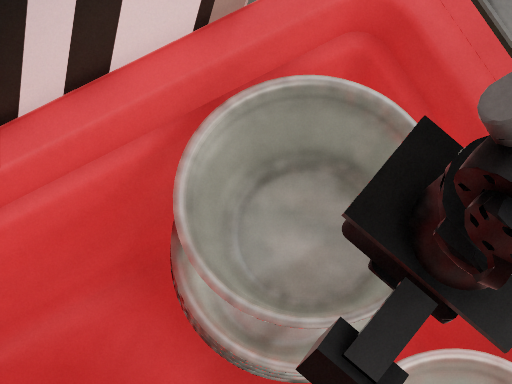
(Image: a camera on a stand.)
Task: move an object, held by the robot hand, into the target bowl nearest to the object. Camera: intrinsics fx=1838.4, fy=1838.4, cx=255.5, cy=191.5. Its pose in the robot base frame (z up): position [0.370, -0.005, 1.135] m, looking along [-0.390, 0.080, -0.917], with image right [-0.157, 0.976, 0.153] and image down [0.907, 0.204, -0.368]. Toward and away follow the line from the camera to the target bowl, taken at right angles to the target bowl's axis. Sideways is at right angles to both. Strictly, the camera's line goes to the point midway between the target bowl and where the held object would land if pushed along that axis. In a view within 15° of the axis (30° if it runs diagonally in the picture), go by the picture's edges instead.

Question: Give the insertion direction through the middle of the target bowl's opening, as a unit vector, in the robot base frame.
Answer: [0.00, 0.00, -1.00]
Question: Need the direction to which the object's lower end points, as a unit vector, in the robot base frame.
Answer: [-0.01, 0.15, -0.99]
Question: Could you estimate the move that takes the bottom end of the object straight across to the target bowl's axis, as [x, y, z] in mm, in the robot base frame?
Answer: [-0.1, -1.1, 0.0]
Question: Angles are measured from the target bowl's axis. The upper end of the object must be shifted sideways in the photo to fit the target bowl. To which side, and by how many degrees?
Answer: Right, 8°
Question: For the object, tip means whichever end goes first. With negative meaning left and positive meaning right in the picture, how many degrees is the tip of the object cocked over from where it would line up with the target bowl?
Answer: 8°
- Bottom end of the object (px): x=307, y=234
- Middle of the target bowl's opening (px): x=297, y=250
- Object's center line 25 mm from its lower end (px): x=308, y=218
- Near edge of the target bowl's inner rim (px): x=246, y=349
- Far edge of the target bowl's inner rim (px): x=345, y=156
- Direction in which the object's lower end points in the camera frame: [0.00, 0.39, 0.92]
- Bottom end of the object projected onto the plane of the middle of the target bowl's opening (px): x=299, y=251
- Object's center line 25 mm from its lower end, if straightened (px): x=315, y=218
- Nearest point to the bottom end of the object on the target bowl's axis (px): x=305, y=234
